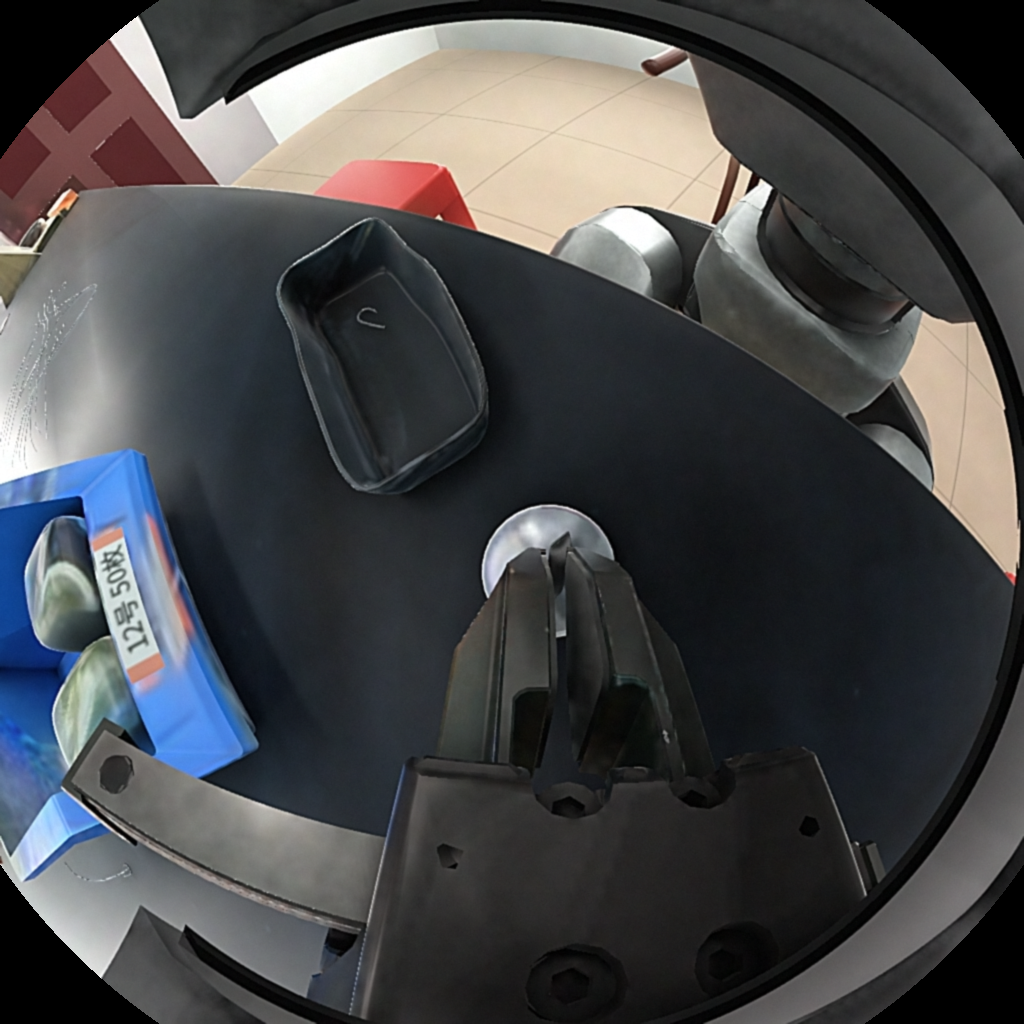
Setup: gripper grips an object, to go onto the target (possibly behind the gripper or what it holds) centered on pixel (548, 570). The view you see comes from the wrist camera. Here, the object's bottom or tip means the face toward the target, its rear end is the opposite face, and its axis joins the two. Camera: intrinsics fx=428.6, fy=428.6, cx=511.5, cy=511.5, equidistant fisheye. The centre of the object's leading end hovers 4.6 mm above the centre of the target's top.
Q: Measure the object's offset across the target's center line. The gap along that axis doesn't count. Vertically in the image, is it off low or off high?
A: High

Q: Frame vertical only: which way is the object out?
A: Toward the top

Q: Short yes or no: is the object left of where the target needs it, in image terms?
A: No

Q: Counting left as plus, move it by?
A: 2.5 mm

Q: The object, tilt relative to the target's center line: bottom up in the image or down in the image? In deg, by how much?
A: Unclear from this view: probably between 27° up and 2° down. I'd look again from closer, or from another side.
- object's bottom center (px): [557, 566]
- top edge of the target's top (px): [547, 505]
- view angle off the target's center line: 5°
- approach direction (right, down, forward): [0.12, 0.22, 0.97]
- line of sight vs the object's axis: 16°
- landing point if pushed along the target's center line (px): [557, 567]
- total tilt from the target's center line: 21°
